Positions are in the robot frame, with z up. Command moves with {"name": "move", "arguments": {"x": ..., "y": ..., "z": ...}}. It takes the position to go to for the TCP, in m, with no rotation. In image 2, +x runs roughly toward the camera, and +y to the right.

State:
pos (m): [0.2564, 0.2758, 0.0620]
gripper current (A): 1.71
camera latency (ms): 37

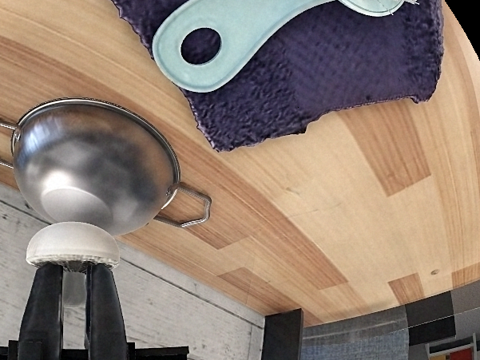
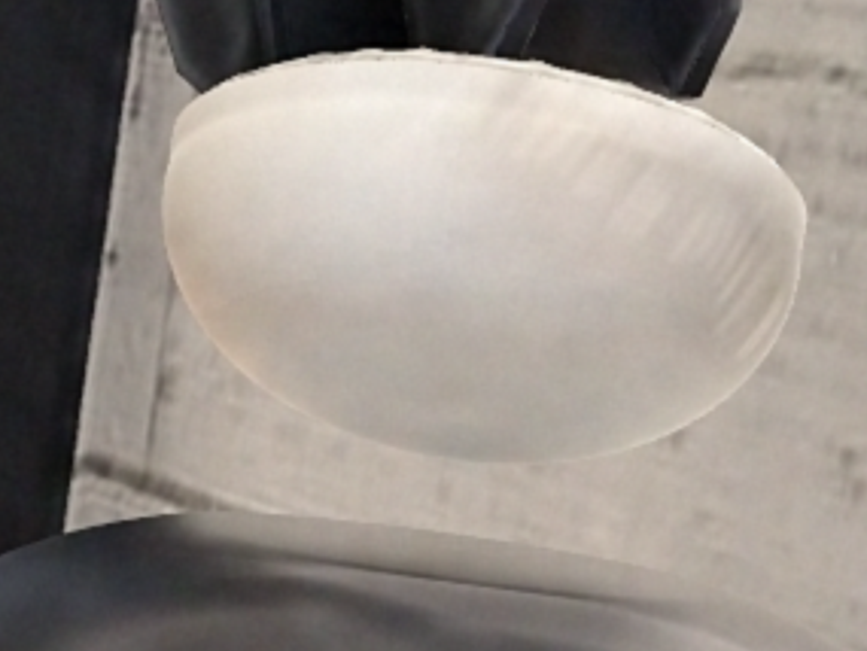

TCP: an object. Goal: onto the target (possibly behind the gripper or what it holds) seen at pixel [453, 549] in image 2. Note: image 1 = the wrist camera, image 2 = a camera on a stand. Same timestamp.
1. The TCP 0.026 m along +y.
{"name": "move", "arguments": {"x": 0.2564, "y": 0.3018, "z": 0.0620}}

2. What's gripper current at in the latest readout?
1.71 A
